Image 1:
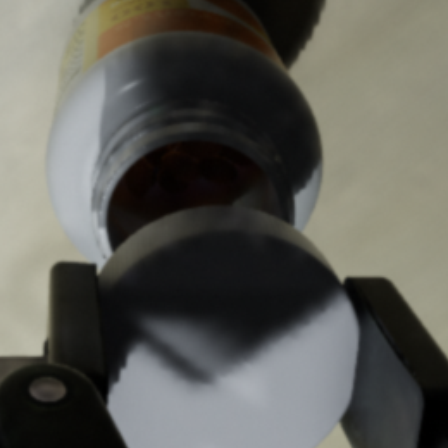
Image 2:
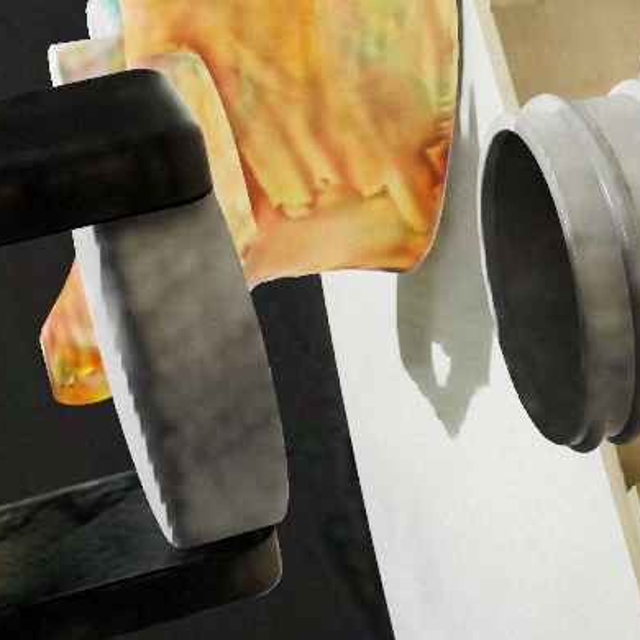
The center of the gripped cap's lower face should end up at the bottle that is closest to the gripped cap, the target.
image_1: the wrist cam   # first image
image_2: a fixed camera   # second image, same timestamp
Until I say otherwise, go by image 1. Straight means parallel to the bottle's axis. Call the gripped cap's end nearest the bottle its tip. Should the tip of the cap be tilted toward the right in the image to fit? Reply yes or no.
yes
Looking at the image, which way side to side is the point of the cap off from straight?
Left
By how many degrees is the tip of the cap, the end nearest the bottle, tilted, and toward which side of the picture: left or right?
3° to the left
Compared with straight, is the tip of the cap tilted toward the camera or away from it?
The tip is tilted 3° away from the camera.
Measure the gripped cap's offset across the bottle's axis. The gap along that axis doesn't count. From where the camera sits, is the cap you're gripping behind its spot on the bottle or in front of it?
Behind
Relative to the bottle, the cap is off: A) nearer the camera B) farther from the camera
B
